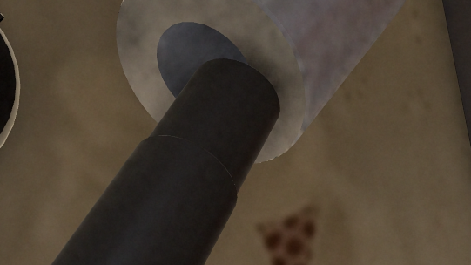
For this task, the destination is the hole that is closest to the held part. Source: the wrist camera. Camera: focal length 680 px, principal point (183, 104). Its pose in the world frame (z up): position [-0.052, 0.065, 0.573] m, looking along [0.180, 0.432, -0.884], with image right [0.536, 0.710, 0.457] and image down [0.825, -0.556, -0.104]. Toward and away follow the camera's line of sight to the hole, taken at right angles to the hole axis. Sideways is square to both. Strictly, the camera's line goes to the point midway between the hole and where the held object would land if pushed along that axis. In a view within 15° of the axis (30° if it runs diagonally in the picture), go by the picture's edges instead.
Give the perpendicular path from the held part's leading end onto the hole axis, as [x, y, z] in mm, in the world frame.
[-3.6, -1.8, -6.2]
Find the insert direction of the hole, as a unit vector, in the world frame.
[-0.03, 0.96, -0.26]
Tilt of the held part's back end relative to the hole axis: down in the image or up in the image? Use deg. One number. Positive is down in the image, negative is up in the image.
8
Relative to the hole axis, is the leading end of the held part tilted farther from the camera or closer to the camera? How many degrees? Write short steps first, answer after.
Leading end at (236, 94)
20 mm back along its center line: (171, 199)
If it were straight, that would be at (150, 184)
The difference has a component of 2.0 px closer to the camera
At about 4.81 px/mm, that's 2.0 / 4.81 = 0.4 mm
Its back end leans asin(0.4 / 20) = 1° that way, so its leading end points farther from the camera
Final answer: 1 deg farther
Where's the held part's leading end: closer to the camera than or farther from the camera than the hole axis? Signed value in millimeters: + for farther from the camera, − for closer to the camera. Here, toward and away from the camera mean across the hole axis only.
-5.2
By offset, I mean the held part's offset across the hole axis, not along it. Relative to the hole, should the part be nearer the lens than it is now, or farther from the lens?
Farther
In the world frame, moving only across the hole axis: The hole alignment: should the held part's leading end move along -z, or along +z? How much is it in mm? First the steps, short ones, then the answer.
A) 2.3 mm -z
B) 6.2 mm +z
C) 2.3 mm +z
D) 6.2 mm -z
Move down in the image ≈ -5.3 mm, along [0.96, 0.10, 0.26]
Move farther from the camera ≈ 5.2 mm, along [0.28, -0.25, -0.93]
z: -5.3 × 0.26 + 5.2 × -0.93 = -6.2 mm
Final answer: D
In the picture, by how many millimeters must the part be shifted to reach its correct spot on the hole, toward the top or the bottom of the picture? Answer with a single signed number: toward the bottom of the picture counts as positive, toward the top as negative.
-5.3 mm
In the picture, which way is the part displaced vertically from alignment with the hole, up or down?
Down
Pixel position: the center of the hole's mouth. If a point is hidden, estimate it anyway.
(203, 73)
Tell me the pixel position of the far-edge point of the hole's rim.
(178, 100)
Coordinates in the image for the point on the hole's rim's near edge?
(233, 43)
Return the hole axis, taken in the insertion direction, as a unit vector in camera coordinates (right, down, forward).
[0.55, -0.53, 0.64]
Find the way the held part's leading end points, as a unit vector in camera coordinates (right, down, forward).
[0.43, -0.62, 0.66]
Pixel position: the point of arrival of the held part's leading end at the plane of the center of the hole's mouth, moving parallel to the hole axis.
(248, 82)
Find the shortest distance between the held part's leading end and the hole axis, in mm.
7.4
